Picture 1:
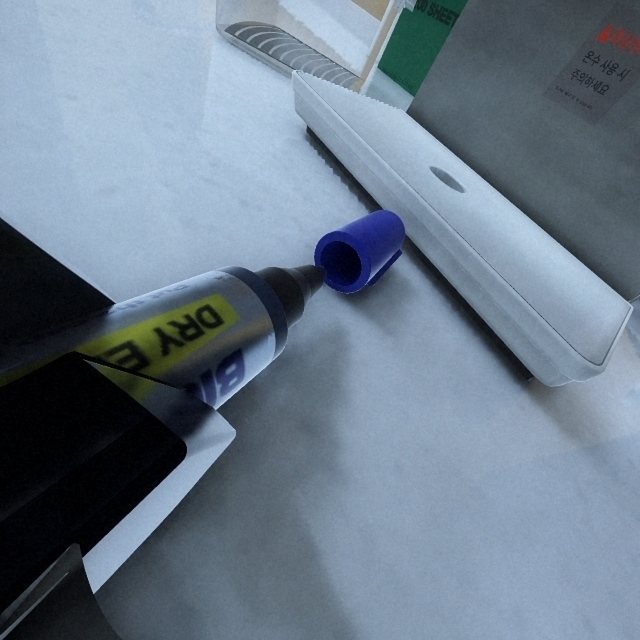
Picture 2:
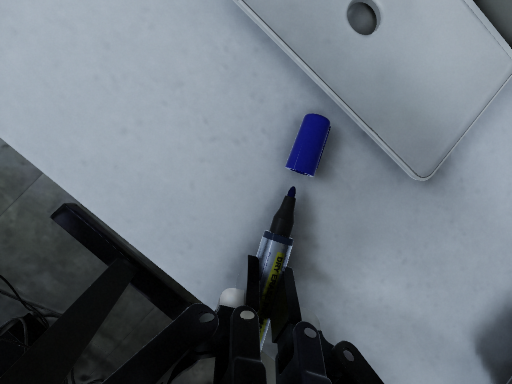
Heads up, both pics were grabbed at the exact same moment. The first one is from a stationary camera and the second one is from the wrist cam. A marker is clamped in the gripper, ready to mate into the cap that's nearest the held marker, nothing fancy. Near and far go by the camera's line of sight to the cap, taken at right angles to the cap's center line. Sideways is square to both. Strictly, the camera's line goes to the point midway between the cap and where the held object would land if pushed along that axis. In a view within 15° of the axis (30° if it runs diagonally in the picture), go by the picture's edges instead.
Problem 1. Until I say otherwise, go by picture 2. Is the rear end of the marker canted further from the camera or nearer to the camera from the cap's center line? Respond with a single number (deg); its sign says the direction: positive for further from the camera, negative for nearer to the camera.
-7

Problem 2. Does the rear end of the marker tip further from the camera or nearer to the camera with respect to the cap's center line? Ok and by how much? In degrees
nearer, 7°

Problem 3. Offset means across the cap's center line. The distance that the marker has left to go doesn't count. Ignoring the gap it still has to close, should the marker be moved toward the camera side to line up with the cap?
No

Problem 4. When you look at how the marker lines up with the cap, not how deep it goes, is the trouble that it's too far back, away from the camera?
No

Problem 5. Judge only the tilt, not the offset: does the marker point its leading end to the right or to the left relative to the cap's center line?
left

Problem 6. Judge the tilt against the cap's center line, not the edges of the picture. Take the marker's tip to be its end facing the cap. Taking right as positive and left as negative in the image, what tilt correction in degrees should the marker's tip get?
2°
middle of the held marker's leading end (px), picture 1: (324, 270)
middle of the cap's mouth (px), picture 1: (340, 264)
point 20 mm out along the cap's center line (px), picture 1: (300, 293)
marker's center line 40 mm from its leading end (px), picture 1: (204, 340)
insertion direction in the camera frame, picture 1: [0.53, -0.49, 0.69]
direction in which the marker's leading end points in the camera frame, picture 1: [0.47, -0.40, 0.78]
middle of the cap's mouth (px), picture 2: (299, 172)
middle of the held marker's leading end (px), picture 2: (293, 186)
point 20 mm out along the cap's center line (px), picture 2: (288, 203)
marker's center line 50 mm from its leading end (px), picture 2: (269, 266)
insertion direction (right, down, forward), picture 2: [0.32, -0.95, -0.05]
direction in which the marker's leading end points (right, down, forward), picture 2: [0.30, -0.95, 0.09]
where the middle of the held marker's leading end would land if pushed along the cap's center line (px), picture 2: (298, 171)
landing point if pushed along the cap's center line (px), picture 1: (341, 258)

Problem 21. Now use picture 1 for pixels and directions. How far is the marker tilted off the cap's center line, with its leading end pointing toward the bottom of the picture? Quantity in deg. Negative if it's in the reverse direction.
3
